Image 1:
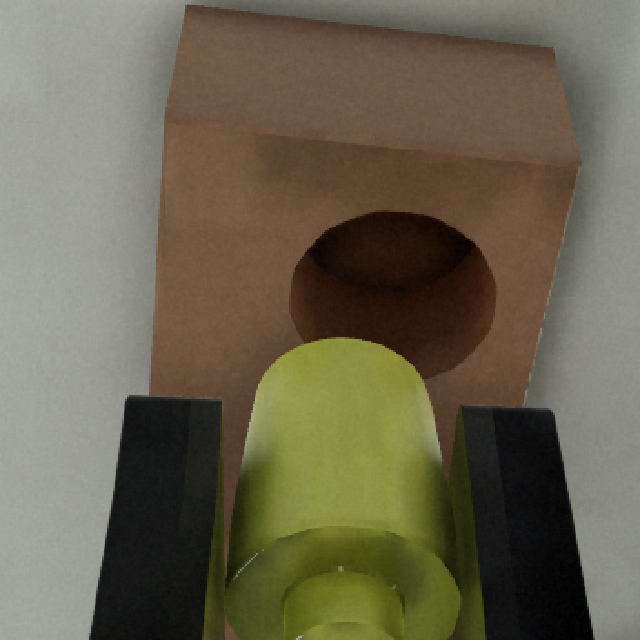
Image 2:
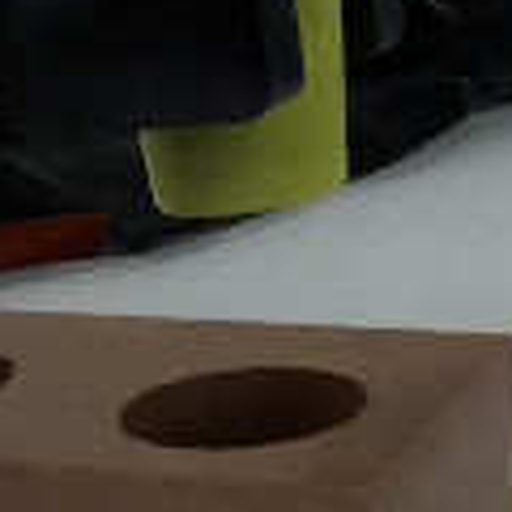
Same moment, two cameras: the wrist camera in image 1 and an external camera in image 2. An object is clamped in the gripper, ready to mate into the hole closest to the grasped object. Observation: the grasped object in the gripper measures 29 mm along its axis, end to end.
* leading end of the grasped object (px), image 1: (341, 403)
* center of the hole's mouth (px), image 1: (392, 301)
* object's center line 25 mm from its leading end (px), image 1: (343, 620)
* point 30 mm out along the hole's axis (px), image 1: (402, 509)
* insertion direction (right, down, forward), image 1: [-0.04, -0.60, 0.80]
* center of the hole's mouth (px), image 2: (244, 405)
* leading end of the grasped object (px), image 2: (252, 195)
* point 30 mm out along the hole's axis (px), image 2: (215, 39)
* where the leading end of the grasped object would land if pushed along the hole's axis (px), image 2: (266, 386)
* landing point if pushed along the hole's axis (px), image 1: (341, 298)
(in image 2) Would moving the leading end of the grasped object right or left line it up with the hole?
left
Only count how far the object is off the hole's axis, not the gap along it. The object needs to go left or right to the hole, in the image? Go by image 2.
Left
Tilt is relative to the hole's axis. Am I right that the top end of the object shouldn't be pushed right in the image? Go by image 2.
No
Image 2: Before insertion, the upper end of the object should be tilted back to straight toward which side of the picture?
Right
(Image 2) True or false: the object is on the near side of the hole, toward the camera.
False
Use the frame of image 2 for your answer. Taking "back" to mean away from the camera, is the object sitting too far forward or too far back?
too far back
